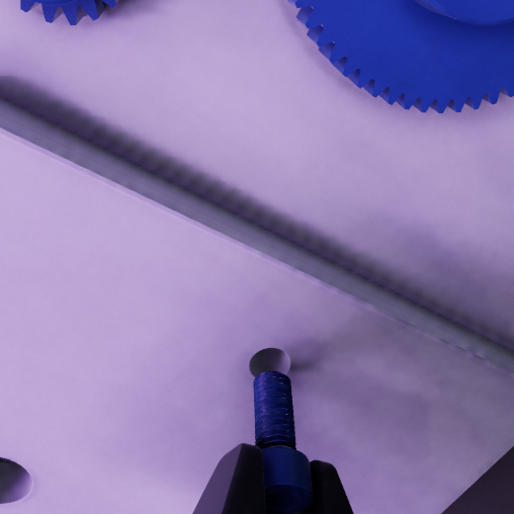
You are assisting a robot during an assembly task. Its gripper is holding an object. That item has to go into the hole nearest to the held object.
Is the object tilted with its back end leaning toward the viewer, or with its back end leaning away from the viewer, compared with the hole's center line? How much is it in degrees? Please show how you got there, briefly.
If it were straight, the object would be seen about 39° from end-on
It's seen about 51° from end-on
Its back end leans 51 - 39 = 12° away from the viewer, so its leading end points toward the viewer
So: Away, 12°
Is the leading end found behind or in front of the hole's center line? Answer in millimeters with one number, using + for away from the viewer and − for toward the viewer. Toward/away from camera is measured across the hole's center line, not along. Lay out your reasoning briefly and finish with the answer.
Leading end at (271, 381), hole at (270, 365)
Gap along the axis ≈ 5.3 mm
Pushed straight in, it lands at (269, 367)
Its miss has a component of 1.6 px away from the viewer
Scale that way ≈ 3.57 px/mm
Offset = 1.6 / 3.57 = 0.4 mm
So: 0.4
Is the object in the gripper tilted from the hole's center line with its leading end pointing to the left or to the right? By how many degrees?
Right, 6°
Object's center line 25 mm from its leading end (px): (278, 485)
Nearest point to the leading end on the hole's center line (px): (273, 379)
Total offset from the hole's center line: 0.6 mm
